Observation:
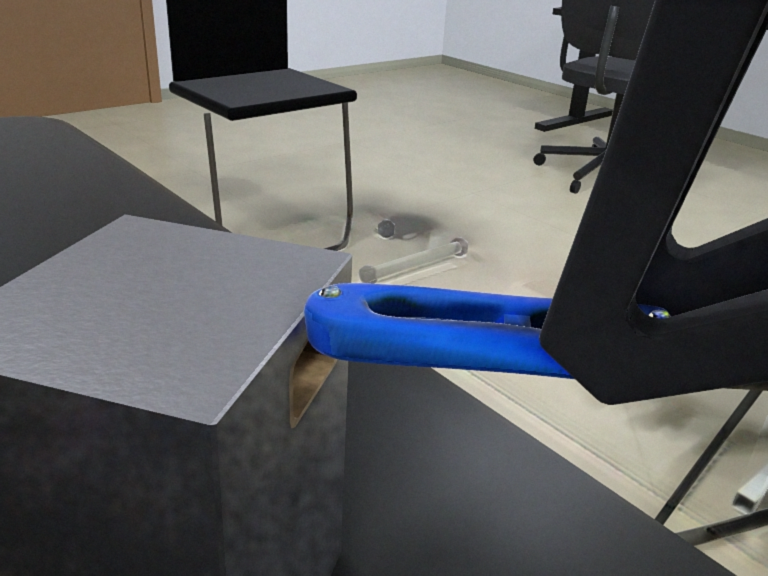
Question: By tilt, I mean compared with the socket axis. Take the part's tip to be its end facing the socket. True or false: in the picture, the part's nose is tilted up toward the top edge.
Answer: False
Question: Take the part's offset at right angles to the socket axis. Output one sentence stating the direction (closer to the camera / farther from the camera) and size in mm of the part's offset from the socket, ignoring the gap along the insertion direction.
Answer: The part is 13 mm closer to the camera.
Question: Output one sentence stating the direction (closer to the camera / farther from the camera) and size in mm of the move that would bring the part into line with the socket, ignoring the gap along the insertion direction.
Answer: Move it 13 mm farther from the camera.
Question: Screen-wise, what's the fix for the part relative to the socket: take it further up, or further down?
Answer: Take it further down on the screen.
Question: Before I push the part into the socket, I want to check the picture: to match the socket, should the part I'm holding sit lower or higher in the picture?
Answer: lower
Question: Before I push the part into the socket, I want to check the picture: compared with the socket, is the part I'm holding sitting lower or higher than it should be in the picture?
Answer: higher
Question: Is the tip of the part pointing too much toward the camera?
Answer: No
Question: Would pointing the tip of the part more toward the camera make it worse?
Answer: No
